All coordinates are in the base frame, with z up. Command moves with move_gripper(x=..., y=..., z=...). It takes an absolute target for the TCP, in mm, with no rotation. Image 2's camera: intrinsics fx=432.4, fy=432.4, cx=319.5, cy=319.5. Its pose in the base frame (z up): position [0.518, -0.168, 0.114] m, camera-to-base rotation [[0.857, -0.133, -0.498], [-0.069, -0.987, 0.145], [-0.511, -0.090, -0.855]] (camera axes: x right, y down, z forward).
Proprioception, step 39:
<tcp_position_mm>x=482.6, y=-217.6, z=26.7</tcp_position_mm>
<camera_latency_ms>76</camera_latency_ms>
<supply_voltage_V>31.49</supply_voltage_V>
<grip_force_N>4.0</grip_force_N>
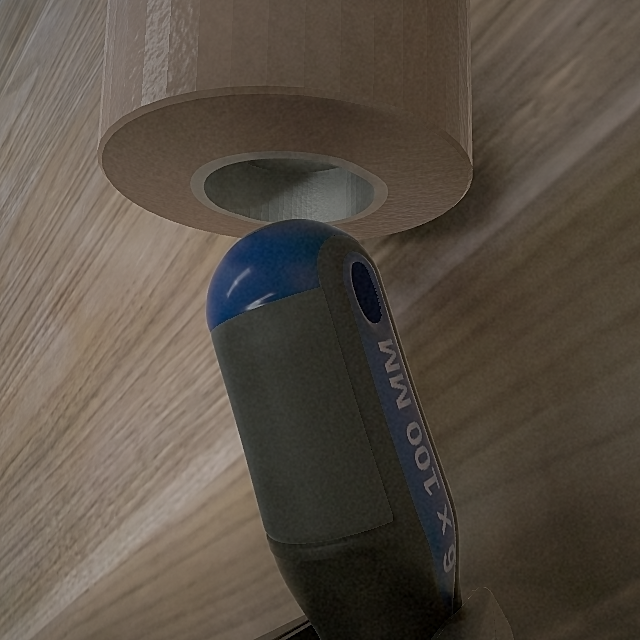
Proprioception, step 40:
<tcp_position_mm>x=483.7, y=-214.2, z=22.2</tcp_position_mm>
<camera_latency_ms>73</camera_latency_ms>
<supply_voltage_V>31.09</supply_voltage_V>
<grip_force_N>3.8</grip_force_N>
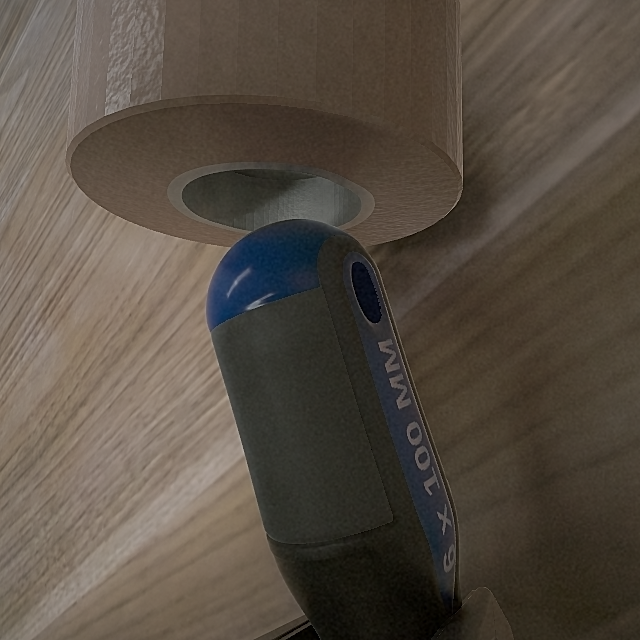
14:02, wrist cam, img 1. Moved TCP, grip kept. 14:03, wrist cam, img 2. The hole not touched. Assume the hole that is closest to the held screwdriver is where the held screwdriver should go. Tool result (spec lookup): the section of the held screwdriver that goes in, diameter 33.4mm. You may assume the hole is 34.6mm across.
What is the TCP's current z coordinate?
22.2
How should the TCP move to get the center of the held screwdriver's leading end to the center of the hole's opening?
move_gripper(x=483.8, y=-209.1, z=22.0)
